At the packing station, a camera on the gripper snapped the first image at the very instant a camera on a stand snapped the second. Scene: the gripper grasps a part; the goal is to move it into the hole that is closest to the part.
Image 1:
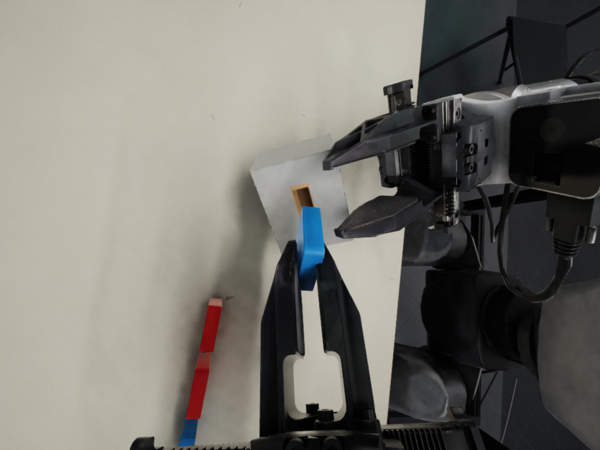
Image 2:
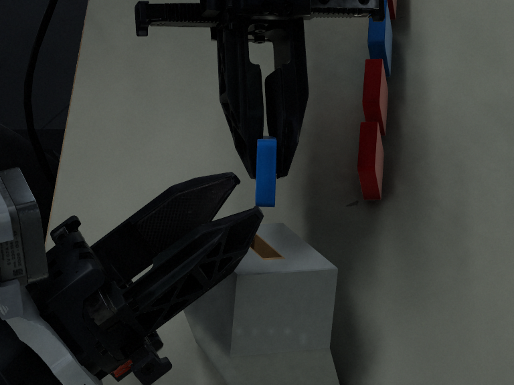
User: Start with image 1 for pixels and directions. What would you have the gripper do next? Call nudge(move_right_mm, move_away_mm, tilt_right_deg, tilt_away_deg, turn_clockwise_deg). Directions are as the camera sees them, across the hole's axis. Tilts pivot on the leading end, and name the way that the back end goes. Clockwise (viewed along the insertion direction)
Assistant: nudge(0.3, 2.2, -1, -12, -23)
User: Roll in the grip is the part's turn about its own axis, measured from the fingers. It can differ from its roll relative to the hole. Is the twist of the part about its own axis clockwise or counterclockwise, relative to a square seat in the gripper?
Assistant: Clockwise
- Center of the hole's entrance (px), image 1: [306, 211]
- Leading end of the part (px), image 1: [306, 226]
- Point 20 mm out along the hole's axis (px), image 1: [307, 227]
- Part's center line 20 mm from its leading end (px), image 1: [307, 254]
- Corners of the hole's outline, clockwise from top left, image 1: [292, 190], [308, 186], [319, 230], [305, 234]
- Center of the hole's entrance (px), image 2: [259, 245]
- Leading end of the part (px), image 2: [264, 203]
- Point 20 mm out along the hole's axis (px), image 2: [262, 207]
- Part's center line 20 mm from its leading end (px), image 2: [265, 162]
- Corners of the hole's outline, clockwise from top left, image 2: [236, 235], [255, 233], [282, 257], [263, 258]
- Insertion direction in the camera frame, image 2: [-0.08, 0.95, 0.31]
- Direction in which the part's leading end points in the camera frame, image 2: [-0.03, 0.99, 0.11]
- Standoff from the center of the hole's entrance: 2.25 cm
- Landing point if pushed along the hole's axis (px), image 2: [260, 247]
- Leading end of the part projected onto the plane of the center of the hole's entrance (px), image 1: [306, 208]
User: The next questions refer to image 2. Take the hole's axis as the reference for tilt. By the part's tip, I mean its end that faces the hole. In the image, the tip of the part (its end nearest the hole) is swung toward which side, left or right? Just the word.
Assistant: right
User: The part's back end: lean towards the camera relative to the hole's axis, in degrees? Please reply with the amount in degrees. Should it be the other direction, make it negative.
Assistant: -12.0
